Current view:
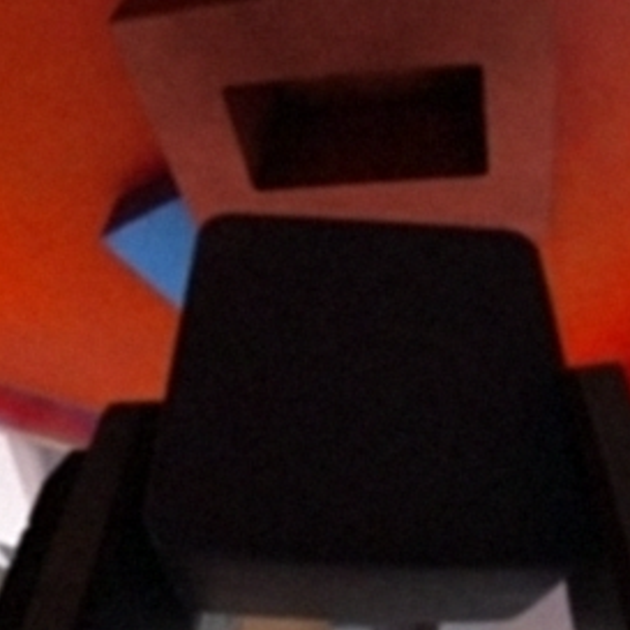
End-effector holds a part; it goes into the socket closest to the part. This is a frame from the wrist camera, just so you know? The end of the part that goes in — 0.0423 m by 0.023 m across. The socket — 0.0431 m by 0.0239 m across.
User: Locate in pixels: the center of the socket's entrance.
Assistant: x=358, y=131
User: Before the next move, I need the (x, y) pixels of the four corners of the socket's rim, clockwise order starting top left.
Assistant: x=218, y=87, x=483, y=61, x=489, y=175, x=254, y=192
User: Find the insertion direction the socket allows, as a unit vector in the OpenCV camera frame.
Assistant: [0.10, -0.74, 0.66]
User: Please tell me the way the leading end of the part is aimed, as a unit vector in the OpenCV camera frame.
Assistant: [0.01, -0.74, 0.68]
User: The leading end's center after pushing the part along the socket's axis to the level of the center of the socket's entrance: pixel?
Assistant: x=376, y=122
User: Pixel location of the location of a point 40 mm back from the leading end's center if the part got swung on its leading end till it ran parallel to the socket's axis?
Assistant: x=332, y=571
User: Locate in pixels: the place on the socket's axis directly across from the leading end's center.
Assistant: x=340, y=285
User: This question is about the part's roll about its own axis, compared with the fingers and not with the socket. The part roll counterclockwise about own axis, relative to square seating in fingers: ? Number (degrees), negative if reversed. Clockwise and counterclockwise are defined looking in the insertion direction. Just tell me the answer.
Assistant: -14
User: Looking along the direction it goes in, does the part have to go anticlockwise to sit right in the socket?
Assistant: Yes
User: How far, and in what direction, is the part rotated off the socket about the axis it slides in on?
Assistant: 15 degrees clockwise
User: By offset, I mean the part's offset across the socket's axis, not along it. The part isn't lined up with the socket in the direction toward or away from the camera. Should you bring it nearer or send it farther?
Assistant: Farther
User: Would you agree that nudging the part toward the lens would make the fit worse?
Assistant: Yes
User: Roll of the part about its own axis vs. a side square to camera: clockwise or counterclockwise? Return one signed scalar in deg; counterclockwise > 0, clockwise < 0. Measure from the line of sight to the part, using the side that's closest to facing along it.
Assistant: -7
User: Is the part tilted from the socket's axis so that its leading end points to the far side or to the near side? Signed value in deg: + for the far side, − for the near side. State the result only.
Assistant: 1
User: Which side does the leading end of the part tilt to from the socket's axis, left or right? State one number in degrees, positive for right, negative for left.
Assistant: -5
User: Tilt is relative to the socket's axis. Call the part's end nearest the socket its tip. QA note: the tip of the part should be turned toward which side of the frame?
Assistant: Right
